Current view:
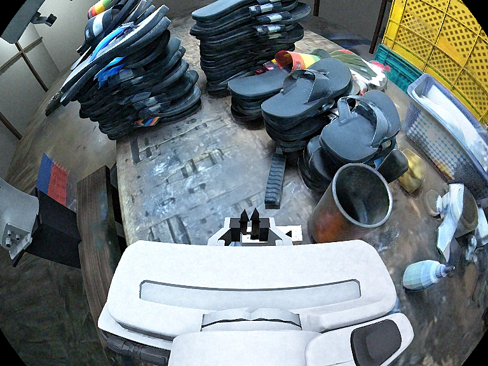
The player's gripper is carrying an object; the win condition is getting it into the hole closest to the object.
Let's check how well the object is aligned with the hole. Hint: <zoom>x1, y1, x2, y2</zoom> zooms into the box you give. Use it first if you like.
<zoom>190, 180, 290, 280</zoom>
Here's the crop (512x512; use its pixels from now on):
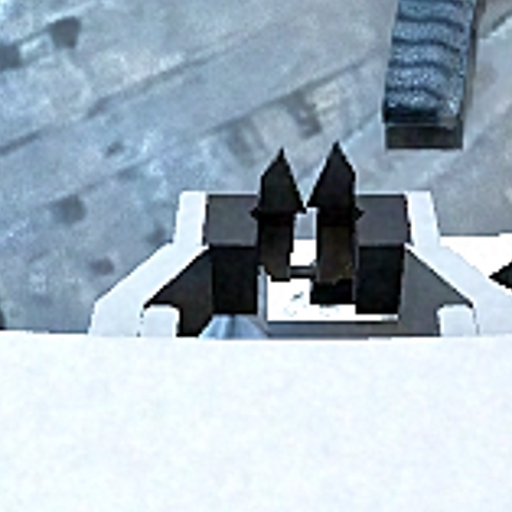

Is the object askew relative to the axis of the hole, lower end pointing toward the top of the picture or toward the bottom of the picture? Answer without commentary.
Up

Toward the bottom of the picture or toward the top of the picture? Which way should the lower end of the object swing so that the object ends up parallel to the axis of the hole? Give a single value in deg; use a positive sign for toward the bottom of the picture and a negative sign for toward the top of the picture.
3

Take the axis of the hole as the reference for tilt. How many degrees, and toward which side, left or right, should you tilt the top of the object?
3 degrees, left

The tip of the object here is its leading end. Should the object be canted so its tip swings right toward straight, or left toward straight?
Right

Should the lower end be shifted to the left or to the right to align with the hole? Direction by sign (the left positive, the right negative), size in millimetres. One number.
-13.6

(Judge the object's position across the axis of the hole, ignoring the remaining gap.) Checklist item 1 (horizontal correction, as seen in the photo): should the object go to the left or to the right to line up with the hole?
Right
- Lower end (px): [303, 275]
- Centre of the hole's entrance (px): [356, 282]
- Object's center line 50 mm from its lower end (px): [305, 230]
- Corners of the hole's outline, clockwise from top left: [312, 260], [399, 258], [401, 303], [313, 305]
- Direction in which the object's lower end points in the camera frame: [0.02, 0.43, 0.90]

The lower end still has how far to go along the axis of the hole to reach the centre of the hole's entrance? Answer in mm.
Can't tell exactly when looking along the axis: about 0 to 17 mm. A look from the side would settle it.
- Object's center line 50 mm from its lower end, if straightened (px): [292, 216]
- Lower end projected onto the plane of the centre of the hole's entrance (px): [304, 282]
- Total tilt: 5 degrees
